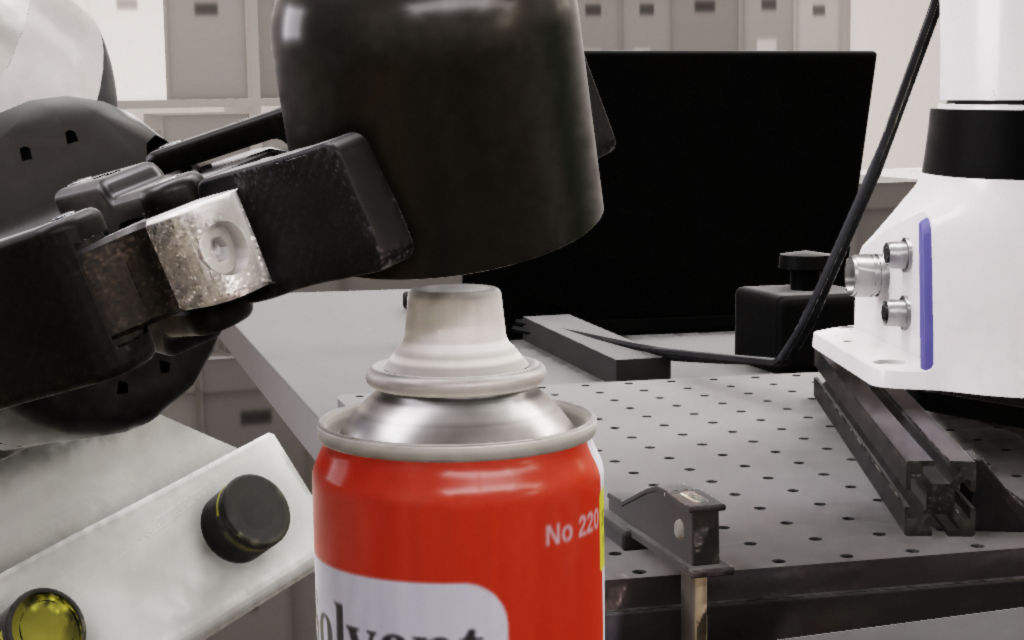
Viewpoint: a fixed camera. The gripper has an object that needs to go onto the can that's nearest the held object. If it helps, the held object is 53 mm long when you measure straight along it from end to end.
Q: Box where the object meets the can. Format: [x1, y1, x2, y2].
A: [220, 0, 700, 480]
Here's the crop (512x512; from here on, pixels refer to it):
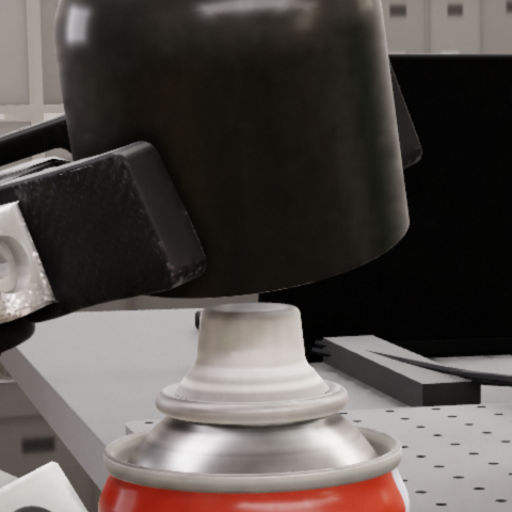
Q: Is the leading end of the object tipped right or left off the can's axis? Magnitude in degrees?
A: right, 7°
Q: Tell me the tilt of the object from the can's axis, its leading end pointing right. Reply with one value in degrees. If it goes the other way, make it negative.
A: 7
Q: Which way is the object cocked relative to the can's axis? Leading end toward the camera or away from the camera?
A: away
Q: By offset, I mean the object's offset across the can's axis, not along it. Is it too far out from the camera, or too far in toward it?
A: Too far in toward the camera, 3.4 mm.
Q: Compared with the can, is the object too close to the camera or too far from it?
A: Too close
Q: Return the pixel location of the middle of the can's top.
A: [250, 307]
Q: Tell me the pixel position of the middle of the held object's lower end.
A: [249, 240]
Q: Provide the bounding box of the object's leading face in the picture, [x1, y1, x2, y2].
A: [90, 189, 408, 298]
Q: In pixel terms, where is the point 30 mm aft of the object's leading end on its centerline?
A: [223, 62]
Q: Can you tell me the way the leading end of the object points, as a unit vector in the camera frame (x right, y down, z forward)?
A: [0.13, 0.92, 0.36]
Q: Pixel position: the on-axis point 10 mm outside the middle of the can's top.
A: [249, 247]
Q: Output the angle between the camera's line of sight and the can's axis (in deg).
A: 83°
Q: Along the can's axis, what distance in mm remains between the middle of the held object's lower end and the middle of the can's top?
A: 11.4 mm
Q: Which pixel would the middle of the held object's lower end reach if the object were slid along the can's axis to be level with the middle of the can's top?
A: [251, 309]
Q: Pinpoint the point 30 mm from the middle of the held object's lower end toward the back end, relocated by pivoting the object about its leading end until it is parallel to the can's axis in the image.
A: [246, 55]
